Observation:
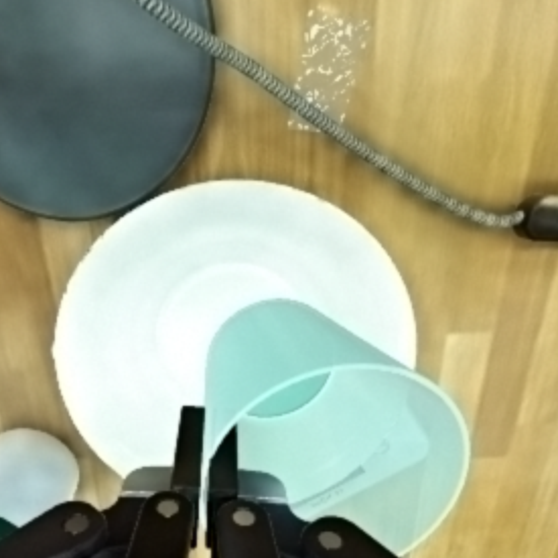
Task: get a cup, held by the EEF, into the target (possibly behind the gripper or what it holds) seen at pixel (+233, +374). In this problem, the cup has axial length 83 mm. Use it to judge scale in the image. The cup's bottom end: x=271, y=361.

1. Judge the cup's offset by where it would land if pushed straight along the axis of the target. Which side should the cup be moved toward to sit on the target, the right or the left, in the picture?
left
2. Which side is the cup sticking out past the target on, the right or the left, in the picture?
right
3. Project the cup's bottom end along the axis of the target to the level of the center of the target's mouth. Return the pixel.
x=270, y=357
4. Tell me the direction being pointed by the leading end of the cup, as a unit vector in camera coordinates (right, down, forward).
[-0.12, -0.47, 0.88]
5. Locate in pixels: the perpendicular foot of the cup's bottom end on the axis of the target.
x=233, y=378
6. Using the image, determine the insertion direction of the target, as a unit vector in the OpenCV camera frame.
[0.02, -0.45, 0.89]
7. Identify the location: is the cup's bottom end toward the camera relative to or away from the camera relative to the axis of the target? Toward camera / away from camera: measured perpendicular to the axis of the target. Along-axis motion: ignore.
Toward
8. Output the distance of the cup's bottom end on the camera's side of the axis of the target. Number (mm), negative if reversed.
6
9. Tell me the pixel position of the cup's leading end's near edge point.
x=265, y=298
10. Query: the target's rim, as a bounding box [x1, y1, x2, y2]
[60, 189, 410, 507]
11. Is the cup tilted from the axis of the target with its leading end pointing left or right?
Left
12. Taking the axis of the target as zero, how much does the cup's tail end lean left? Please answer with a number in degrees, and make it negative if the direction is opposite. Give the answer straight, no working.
-8
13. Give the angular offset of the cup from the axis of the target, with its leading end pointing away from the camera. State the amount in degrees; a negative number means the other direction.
-3
